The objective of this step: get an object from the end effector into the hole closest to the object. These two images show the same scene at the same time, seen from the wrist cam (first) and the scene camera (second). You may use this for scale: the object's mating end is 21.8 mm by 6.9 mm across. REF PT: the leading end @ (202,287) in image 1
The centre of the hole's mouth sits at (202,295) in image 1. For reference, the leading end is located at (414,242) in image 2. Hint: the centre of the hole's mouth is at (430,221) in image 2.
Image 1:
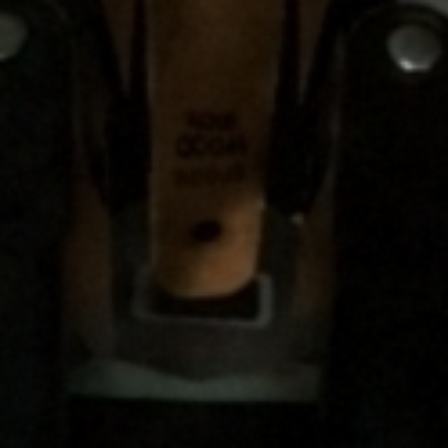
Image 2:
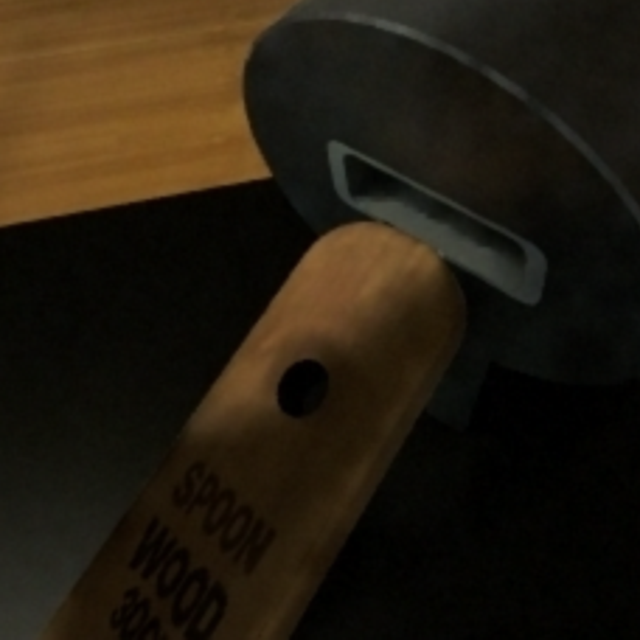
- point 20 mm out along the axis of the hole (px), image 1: (204,248)
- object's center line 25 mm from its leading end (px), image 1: (206,205)
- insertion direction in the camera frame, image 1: [-0.04, 0.56, 0.83]
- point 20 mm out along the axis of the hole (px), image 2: (331,351)
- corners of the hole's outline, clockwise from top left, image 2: (340,147), (528,247), (521,297), (349,200)
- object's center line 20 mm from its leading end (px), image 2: (319,388)
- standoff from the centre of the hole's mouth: 3.5 mm
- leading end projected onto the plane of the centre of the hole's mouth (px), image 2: (430,221)
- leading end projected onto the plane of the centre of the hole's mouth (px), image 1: (202,295)

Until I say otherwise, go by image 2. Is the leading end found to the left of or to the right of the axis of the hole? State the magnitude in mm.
0.0 mm

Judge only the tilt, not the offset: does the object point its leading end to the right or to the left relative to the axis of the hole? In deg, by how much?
4° left

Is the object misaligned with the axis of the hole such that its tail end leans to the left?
no

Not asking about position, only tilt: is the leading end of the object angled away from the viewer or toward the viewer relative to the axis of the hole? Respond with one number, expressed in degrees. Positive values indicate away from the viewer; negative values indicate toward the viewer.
-11

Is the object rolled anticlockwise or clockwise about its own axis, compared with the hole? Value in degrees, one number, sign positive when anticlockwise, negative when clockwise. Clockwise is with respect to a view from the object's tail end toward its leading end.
12

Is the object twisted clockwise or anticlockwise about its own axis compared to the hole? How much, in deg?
12° anticlockwise
